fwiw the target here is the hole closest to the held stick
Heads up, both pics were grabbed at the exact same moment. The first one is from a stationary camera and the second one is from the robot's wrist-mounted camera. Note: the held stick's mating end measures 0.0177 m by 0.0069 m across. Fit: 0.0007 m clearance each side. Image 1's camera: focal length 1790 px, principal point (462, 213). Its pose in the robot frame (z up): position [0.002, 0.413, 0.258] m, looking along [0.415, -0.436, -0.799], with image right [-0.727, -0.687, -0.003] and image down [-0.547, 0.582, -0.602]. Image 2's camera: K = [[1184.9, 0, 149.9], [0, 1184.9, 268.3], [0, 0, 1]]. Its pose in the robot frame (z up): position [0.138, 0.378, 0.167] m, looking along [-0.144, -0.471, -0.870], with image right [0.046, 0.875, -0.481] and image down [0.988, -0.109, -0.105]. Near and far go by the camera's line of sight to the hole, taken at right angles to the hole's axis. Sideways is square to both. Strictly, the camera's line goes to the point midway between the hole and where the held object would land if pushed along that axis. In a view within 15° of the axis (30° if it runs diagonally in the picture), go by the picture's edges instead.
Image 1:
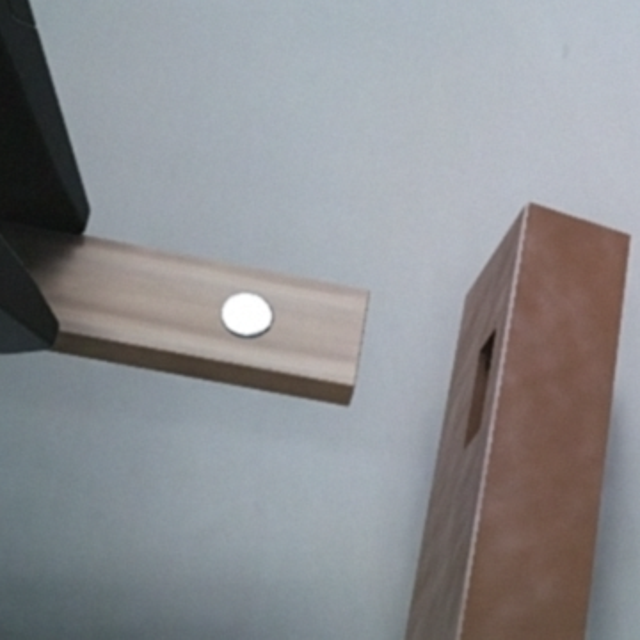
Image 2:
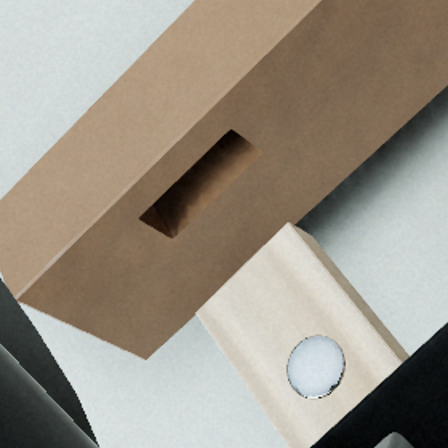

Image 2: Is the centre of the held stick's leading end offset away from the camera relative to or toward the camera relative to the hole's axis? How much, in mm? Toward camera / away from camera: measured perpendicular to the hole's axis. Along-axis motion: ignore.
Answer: toward, 2.0 mm
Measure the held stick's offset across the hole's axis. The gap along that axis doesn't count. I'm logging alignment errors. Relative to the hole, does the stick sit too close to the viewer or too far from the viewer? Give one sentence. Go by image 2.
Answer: It sits too close to the viewer.
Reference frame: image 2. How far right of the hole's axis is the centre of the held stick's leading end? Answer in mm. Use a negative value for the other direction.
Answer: -0.1
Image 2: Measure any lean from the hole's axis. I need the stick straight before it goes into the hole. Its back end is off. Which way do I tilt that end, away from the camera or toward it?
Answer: Toward the camera.
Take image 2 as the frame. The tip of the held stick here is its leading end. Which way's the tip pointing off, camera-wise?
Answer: Toward the camera.
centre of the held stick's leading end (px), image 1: (360, 347)
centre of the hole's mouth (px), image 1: (479, 388)
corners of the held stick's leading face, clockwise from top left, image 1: (370, 288), (355, 386), (349, 407), (364, 311)
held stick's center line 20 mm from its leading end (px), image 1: (232, 324)
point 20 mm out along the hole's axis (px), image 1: (360, 351)
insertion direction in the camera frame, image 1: [0.94, 0.31, 0.18]
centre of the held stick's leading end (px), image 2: (253, 273)
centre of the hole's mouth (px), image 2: (200, 185)
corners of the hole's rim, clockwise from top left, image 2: (137, 218), (231, 128), (263, 152), (172, 239)
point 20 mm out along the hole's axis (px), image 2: (257, 278)
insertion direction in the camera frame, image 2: [-0.35, -0.67, 0.65]
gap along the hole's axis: 20.5 mm
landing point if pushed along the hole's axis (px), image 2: (195, 178)
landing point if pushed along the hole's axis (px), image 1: (483, 385)
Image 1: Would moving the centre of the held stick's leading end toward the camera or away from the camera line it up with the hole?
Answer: away
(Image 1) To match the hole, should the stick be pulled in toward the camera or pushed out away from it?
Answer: Pushed out
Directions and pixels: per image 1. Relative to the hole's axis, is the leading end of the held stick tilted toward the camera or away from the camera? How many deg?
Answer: toward, 5.3°
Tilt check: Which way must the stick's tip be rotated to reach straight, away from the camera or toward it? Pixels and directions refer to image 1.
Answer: The tip must be rotated 5.3° away from the camera.
